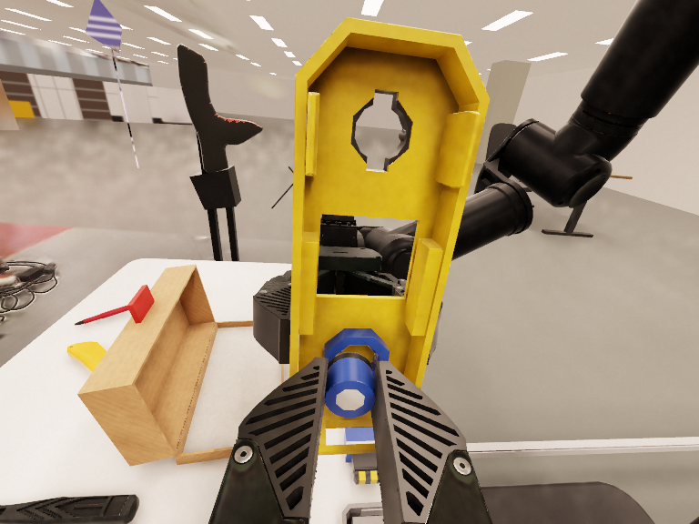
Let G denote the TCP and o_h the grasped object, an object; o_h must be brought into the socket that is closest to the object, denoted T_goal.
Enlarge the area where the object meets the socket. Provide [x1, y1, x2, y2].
[280, 300, 410, 430]
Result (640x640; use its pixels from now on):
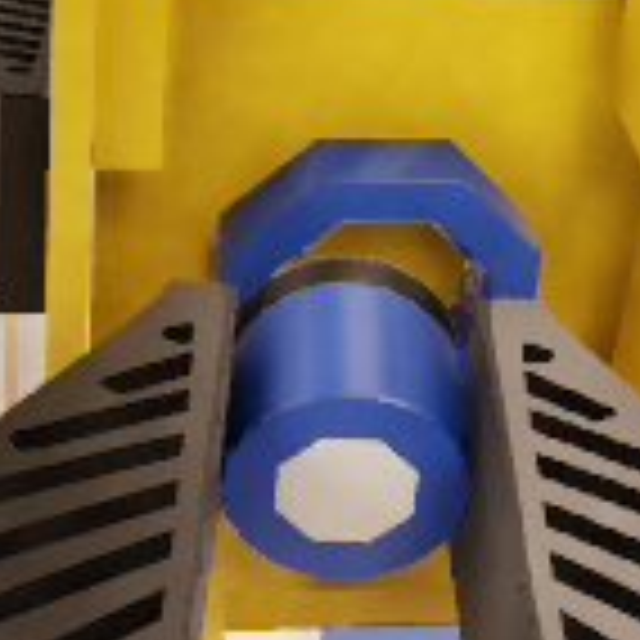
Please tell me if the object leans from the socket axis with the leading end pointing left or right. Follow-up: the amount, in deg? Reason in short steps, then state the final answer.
Leading end at (342,330)
10 mm back along its center line: (344,407)
If it were straight, that would be at (354,406)
The difference has a component of 10.6 px left
At about 10.84 px/mm, that's 10.6 / 10.84 = 1.0 mm
Its back end leans asin(1.0 / 10) = 6° that way, so its leading end points right
Answer: Right, 6°
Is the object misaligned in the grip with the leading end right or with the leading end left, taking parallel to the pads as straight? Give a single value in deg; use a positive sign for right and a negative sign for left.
0
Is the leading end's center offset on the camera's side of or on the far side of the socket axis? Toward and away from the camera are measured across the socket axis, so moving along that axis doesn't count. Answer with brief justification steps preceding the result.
Leading end at (342,330), socket at (376,312)
Gap along the axis ≈ 15.7 mm
Pushed straight in, it lands at (326,228)
Its miss has a component of 92.5 px towards the camera
Scale that way ≈ 7.16 px/mm
Offset = 92.5 / 7.16 = 12.9 mm
Answer: Camera's side
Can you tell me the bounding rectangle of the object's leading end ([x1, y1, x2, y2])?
[236, 245, 448, 409]
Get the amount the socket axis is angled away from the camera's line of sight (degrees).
42°
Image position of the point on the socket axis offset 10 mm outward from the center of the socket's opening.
(389,378)
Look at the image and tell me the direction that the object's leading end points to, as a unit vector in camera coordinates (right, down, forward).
[-0.02, -0.39, 0.92]
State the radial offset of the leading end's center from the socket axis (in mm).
13.5 mm
